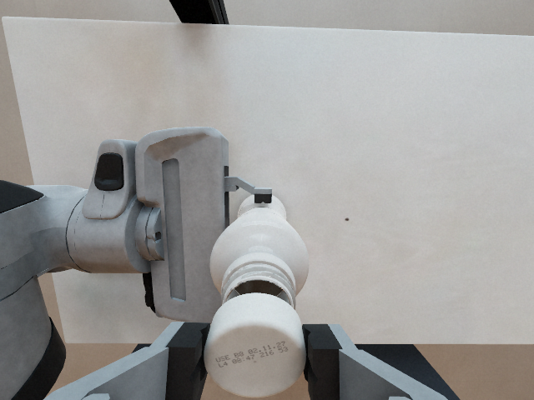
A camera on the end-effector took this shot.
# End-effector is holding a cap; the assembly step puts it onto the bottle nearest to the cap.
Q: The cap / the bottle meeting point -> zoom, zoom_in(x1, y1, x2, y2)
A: zoom_in(150, 230, 320, 400)
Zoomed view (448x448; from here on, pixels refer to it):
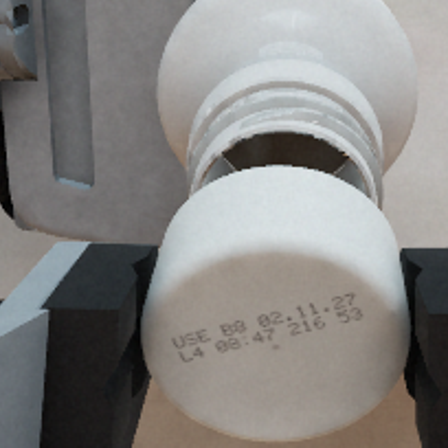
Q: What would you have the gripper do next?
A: Tilt the cap's tail end 5° to the near side, pivoting on its leading end. Move the cap 4.2 mm to the near side. Then push it straight on.
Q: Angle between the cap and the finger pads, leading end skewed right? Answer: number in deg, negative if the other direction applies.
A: 0
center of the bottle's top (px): x=283, y=211
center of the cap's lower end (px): x=280, y=263
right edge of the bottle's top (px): x=378, y=214
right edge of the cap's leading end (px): x=397, y=268
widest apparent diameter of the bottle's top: 191 px
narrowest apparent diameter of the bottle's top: 168 px
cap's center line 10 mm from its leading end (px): x=276, y=328
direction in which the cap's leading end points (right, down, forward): [0.00, -0.24, 0.97]
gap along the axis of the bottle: 6.4 mm
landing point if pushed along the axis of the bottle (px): x=281, y=232
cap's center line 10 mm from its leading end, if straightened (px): x=277, y=323
